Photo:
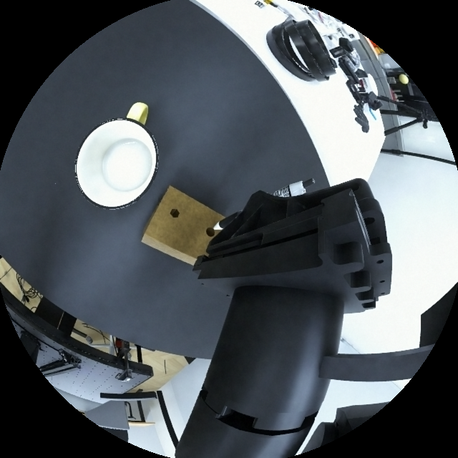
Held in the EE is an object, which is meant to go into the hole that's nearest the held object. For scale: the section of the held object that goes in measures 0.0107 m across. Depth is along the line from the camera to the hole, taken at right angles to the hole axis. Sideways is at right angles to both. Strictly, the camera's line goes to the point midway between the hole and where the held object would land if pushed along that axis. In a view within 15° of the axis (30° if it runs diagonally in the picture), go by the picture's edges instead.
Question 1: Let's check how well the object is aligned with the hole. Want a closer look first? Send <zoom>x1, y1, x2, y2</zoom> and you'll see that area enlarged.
<zoom>150, 180, 250, 280</zoom>
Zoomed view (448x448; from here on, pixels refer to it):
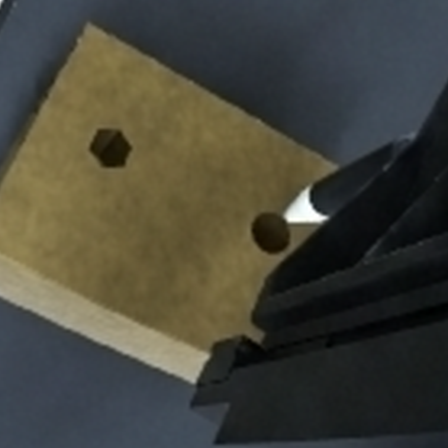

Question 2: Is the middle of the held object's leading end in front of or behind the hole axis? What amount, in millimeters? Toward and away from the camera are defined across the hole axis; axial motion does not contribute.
Behind, 3.8 mm
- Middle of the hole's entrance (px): (271, 232)
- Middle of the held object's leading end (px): (290, 216)
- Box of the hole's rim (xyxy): [251, 212, 290, 254]
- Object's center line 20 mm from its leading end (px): (328, 197)
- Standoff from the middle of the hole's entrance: 7.4 mm
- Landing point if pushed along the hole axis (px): (277, 222)
